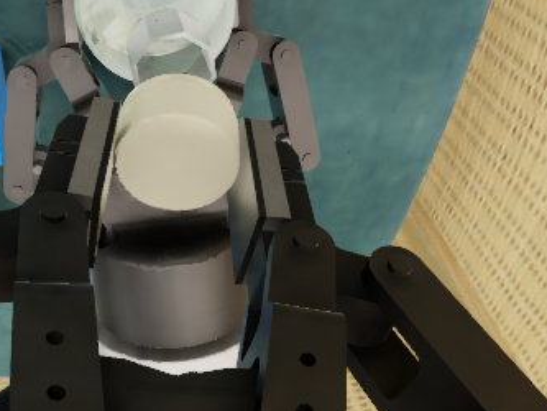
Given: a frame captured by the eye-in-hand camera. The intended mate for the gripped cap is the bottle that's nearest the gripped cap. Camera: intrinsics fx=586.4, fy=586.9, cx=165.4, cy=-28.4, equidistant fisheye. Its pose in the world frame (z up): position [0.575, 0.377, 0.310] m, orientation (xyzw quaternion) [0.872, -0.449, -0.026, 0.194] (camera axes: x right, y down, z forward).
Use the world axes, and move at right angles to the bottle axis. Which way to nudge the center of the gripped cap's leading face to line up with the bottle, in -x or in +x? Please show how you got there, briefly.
Move right ≈ 2.6 mm, along [0.76, -0.65, 0.00]
Move away from the camera ≈ -3.5 mm, along [-0.65, -0.76, 0.00]
x: 2.6 × 0.76 + -3.5 × -0.65 = 4.3 mm
=> +x
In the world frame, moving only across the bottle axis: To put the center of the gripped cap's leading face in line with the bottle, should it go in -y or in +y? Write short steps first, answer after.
Move right ≈ 2.6 mm, along [0.76, -0.65, 0.00]
Move away from the camera ≈ -3.5 mm, along [-0.65, -0.76, 0.00]
y: 2.6 × -0.65 + -3.5 × -0.76 = 1.0 mm
=> +y
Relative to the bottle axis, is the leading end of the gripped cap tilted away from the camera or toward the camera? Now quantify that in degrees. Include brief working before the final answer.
If it were straight, the gripped cap would be seen about 37° from end-on
It's seen about 35° from end-on
Its tail end leans 37 - 35 = 2° toward the camera, so its leading end points away from the camera
=> 2° away
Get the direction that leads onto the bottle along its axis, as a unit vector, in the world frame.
[0.00, 0.00, -1.00]
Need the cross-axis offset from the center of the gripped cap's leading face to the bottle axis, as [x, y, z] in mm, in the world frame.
[4.2, 1.0, 0.0]
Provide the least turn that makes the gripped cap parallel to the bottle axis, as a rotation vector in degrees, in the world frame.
[8, 5, 0]
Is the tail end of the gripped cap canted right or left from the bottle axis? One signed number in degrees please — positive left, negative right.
9
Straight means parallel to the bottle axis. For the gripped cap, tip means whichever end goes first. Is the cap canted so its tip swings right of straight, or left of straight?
Right
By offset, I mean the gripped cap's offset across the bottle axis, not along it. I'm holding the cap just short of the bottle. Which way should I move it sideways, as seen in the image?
Right.
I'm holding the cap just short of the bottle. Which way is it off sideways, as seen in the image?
Left.
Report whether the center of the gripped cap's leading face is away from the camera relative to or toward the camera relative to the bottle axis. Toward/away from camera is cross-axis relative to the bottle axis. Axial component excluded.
Away
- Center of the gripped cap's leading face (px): (177, 121)
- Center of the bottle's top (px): (174, 71)
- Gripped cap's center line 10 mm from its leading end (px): (176, 144)
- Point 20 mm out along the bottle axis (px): (184, 111)
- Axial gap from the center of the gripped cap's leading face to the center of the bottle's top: 18.9 mm
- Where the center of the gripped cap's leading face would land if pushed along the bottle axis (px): (167, 83)
